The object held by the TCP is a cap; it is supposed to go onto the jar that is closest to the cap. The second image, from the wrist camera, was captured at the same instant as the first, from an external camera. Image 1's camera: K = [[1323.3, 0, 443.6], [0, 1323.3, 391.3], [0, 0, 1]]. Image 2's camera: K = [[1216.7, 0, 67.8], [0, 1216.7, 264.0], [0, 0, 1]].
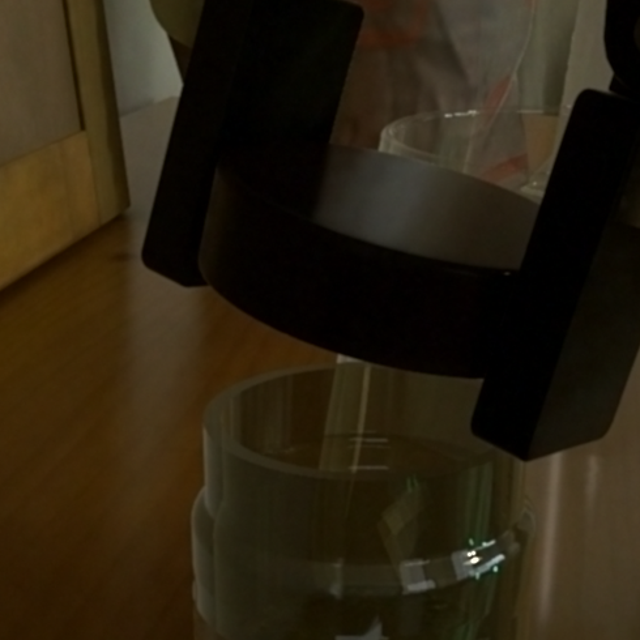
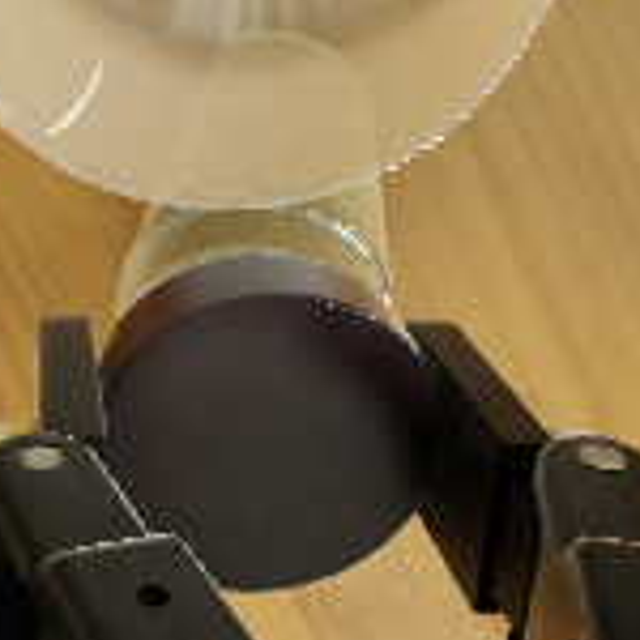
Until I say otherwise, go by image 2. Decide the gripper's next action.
Tilt the cap's back end 11° left and 5° to the far side, pivoting on its leading end. Shift the cap 3 mm to the far side. Then guide it straight on.
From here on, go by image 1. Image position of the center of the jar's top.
(367, 414)
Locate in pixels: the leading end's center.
(387, 298)
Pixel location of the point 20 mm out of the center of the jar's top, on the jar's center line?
(370, 250)
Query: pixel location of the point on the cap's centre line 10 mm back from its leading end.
(407, 216)
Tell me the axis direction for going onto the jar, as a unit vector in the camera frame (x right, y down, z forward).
[-0.04, 0.94, 0.34]
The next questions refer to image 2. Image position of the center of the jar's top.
(249, 361)
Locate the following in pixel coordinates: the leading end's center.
(251, 403)
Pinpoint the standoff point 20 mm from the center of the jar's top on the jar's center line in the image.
(243, 448)
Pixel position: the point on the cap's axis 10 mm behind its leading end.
(264, 445)
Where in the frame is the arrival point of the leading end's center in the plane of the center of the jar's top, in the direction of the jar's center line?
(255, 346)
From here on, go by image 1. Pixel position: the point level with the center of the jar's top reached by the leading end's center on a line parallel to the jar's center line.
(384, 409)
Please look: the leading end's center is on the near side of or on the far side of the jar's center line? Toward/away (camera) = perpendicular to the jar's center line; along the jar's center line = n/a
Far side
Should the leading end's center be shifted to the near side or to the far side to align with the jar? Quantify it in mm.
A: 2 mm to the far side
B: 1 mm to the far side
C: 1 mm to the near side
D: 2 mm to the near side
D
